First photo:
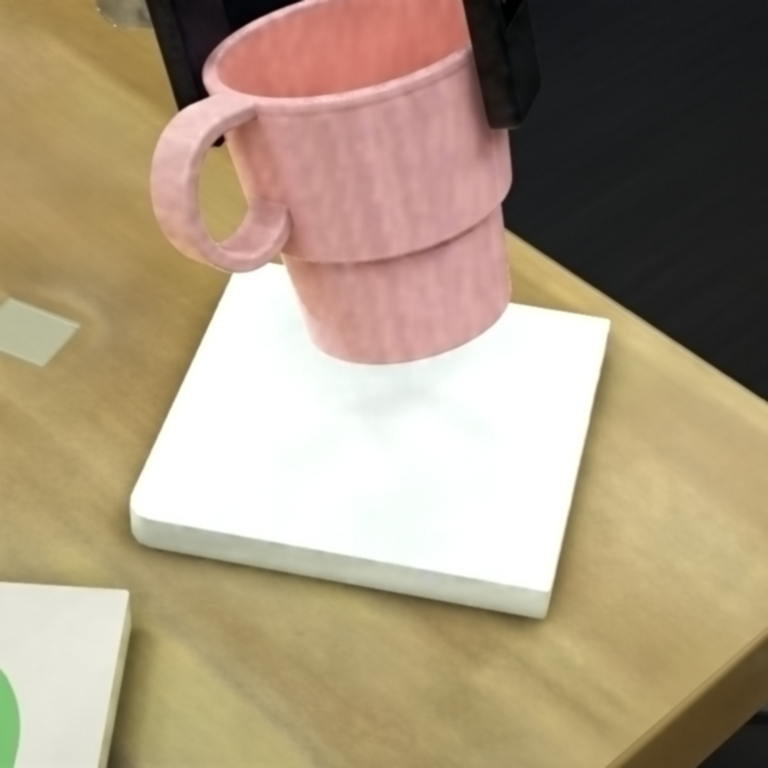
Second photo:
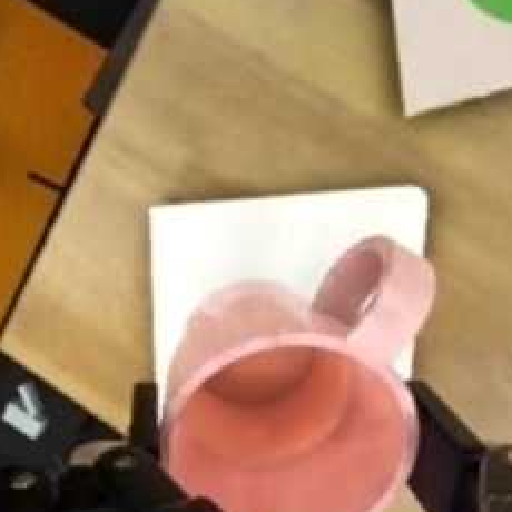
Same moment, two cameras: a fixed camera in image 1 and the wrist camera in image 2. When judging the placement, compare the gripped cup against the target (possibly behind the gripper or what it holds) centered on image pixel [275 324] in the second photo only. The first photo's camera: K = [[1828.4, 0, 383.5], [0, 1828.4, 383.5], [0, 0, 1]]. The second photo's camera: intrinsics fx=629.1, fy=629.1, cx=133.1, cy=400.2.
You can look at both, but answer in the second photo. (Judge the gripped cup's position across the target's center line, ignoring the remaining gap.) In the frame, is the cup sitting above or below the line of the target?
Below
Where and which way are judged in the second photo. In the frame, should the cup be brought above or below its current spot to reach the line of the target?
Above
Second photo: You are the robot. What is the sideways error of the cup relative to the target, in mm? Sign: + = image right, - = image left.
-4.2 mm
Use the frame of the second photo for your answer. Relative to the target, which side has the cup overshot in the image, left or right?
Left
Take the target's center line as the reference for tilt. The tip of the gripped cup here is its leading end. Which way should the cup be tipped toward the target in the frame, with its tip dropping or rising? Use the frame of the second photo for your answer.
dropping
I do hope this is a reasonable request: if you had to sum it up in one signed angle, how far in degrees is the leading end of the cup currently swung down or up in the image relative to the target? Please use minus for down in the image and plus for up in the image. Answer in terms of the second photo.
+8°
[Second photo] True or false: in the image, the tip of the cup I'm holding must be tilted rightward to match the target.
True
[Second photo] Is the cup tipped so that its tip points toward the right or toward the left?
Its tip points toward the left.
